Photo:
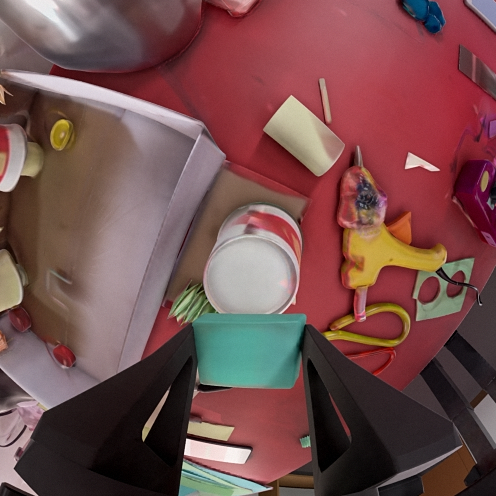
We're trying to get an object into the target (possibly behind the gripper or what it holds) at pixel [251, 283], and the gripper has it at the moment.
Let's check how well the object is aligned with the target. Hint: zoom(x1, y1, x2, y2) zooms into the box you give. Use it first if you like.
zoom(100, 180, 370, 450)
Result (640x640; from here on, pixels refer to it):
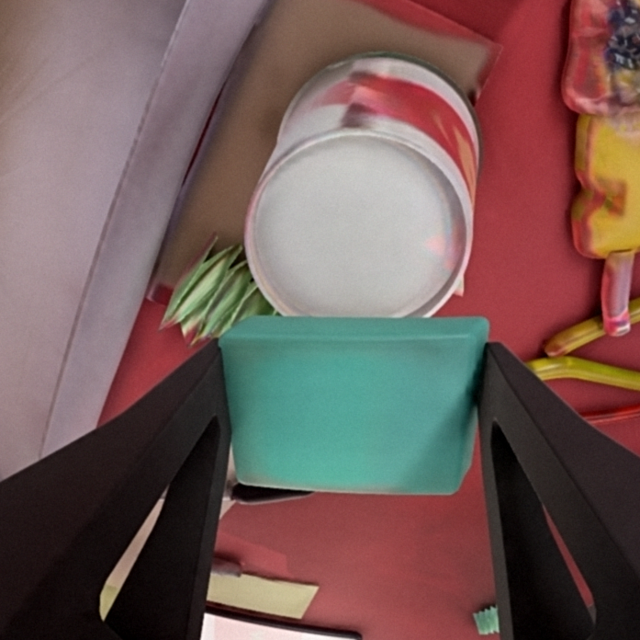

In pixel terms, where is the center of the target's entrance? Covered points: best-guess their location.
[358, 244]

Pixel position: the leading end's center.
[364, 401]

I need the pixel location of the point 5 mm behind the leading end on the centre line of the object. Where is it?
[364, 417]

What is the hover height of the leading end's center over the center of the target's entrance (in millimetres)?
29.9 mm

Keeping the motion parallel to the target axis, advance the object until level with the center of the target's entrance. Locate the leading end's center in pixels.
[366, 322]

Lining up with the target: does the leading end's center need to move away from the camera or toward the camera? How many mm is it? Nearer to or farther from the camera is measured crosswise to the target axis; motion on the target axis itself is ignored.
toward, 21.0 mm

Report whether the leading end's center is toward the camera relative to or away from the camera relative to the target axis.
away

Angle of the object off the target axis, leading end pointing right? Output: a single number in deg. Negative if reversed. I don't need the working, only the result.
0

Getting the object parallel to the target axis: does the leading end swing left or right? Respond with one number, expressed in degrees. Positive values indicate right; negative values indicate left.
0

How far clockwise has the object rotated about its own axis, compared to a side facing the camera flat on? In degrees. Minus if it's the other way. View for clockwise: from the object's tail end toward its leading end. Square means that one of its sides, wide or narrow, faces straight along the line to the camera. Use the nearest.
-1

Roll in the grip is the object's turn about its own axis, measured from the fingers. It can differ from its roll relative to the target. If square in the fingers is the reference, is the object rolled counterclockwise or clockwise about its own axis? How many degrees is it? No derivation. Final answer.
counterclockwise, 1°

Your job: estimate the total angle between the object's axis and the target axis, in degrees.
2°
